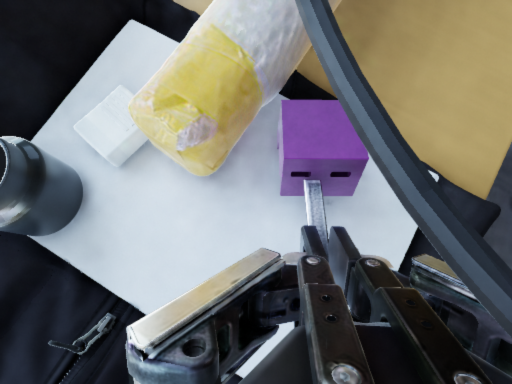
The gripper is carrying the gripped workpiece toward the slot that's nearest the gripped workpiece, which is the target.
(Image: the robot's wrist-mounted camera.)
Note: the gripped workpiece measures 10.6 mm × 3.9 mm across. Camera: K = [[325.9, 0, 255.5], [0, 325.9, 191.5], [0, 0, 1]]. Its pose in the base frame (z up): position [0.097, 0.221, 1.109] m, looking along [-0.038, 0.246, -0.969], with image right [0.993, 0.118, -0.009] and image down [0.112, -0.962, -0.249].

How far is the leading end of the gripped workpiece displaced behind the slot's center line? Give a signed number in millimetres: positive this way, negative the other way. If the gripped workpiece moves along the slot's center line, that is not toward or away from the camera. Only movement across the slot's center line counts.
+3.8
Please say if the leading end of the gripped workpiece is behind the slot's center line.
yes
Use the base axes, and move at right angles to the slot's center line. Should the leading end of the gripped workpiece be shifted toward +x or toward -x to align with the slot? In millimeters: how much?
-x, 7.0 mm
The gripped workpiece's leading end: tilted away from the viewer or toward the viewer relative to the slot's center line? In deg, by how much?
away, 1°
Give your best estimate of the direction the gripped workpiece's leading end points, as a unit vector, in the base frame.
[-0.10, 0.93, -0.35]
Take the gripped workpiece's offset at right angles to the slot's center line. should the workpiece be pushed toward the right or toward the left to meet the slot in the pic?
toward the left
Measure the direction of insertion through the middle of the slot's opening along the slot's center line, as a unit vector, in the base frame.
[-0.10, 0.94, -0.32]
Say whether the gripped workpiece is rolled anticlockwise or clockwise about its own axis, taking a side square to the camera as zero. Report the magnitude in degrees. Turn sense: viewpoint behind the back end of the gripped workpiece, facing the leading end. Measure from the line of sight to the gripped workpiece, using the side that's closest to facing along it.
clockwise, 11°
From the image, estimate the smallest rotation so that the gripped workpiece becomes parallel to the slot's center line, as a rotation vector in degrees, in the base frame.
[1, 0, 0]
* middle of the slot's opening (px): (300, 174)
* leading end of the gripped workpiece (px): (312, 180)
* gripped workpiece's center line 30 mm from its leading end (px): (316, 224)
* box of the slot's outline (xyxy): [290, 171, 311, 176]
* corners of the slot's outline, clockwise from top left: (291, 171), (311, 171), (310, 176), (290, 176)
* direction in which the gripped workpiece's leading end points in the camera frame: [0.01, -0.82, 0.57]
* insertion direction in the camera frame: [0.01, -0.84, 0.55]
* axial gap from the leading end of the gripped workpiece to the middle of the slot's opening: 2.9 mm
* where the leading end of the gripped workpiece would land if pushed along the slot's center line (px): (311, 176)
